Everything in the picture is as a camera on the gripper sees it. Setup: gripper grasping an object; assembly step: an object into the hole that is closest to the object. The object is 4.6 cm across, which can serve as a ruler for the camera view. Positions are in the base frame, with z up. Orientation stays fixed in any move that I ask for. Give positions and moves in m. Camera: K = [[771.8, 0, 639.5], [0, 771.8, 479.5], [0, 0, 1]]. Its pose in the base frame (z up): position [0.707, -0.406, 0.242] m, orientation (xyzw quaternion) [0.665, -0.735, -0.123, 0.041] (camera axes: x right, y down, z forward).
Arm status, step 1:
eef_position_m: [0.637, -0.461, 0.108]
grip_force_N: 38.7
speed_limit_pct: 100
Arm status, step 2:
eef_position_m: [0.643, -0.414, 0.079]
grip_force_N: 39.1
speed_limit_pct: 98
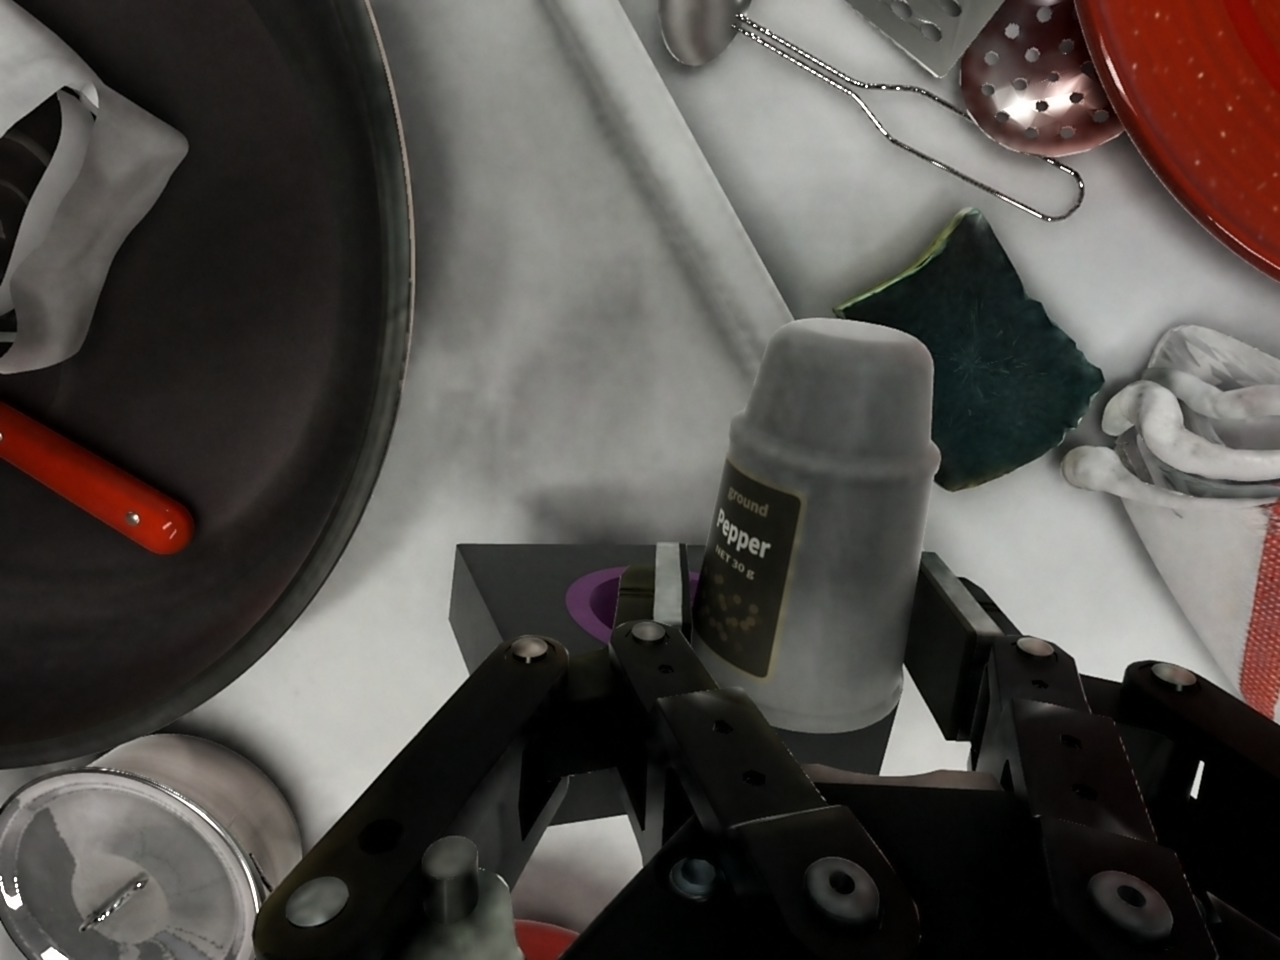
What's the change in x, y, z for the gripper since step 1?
[0.006, 0.047, -0.029]

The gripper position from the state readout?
[0.643, -0.414, 0.079]
